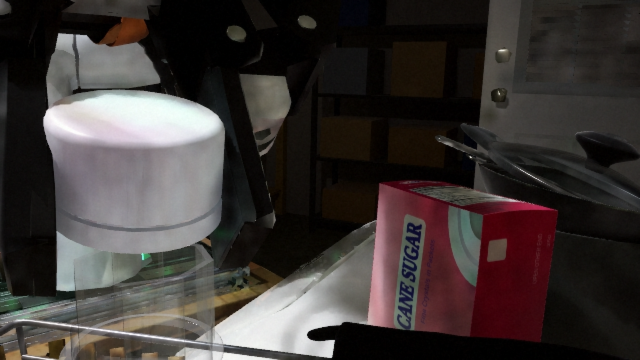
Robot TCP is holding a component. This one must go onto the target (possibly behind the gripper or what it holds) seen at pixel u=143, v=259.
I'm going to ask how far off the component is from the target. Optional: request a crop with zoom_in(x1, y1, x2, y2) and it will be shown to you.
zoom_in(0, 40, 320, 360)
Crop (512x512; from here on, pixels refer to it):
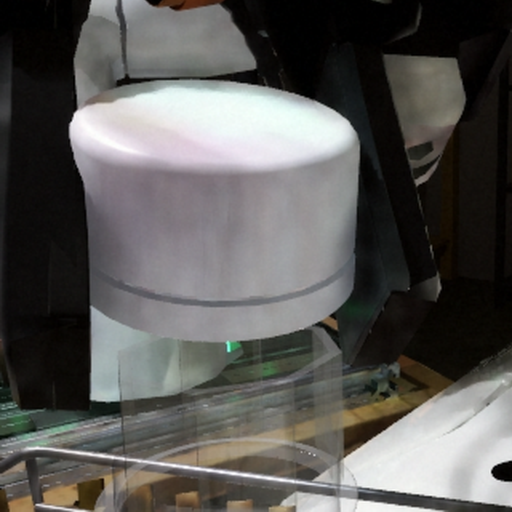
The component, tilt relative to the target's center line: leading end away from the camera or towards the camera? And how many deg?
away, 15.4°
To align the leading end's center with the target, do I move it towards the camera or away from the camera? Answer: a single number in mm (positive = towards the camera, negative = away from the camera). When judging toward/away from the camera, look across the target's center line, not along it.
1
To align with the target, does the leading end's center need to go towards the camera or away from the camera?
towards
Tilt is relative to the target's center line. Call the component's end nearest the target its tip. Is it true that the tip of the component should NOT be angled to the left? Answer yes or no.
yes
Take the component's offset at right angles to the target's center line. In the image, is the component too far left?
Yes
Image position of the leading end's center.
(220, 271)
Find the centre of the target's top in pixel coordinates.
(229, 351)
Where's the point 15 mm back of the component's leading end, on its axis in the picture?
(222, 155)
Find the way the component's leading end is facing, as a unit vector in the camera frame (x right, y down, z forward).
[-0.16, 0.90, 0.41]
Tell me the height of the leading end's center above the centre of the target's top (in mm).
10 mm
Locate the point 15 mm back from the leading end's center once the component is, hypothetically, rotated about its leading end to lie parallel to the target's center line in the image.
(215, 147)
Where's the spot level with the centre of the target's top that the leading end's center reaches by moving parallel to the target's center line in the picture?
(223, 348)
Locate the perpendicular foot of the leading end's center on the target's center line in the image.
(226, 274)
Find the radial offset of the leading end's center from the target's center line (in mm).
2 mm
